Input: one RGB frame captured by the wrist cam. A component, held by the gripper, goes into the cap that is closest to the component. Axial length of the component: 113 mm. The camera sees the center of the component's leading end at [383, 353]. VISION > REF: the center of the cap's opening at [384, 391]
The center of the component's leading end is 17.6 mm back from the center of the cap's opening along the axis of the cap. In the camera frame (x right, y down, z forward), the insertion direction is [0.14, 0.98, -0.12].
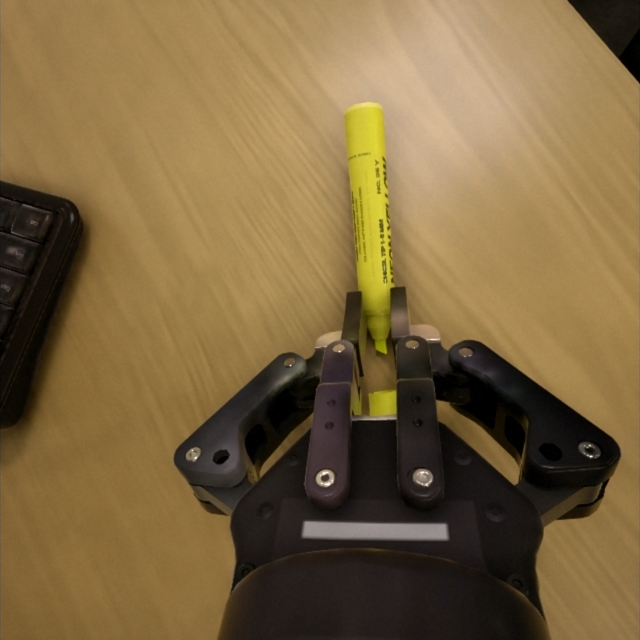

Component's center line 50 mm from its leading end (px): [375, 248]
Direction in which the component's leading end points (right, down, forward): [0.09, 0.99, 0.11]
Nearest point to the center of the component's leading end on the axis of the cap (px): [378, 354]
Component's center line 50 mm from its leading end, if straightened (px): [366, 253]
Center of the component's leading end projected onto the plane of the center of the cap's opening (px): [389, 390]

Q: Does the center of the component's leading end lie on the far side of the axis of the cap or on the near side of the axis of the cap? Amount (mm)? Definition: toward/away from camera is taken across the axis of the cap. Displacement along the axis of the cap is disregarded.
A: Hard to tell from this view: somewhere between 0.0 mm and 27.0 mm to the far side. I'd look again from closer, or from another side.

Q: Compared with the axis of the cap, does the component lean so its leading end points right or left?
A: Left

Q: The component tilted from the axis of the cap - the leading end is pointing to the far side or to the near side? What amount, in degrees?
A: Far side, 12 degrees

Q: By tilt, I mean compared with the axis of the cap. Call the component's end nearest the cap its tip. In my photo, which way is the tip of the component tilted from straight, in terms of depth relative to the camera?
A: Away from the camera
